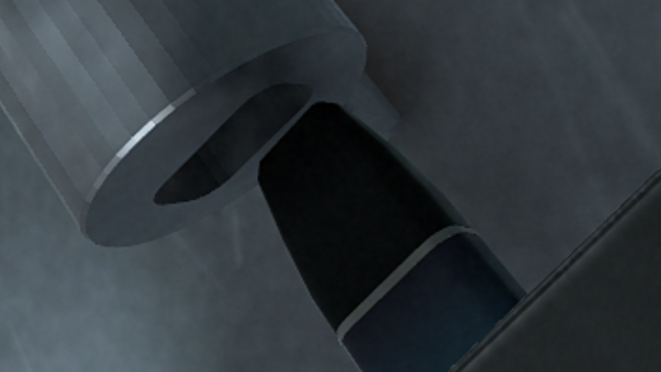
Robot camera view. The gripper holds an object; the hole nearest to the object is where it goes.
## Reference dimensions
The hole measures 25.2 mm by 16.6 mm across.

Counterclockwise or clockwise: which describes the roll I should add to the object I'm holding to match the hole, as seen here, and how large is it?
Counterclockwise, 4°.
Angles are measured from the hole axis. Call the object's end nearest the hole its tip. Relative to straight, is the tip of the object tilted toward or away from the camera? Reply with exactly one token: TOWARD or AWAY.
AWAY
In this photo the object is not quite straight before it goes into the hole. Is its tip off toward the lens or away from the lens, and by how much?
Away from the lens, 13°
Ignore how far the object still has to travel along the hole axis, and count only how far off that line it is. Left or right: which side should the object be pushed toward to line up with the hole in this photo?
left
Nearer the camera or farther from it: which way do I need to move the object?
Nearer the camera.
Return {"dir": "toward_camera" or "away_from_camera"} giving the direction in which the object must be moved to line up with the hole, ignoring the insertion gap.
{"dir": "toward_camera"}
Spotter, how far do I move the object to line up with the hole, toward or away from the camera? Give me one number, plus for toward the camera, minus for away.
+3.8 mm
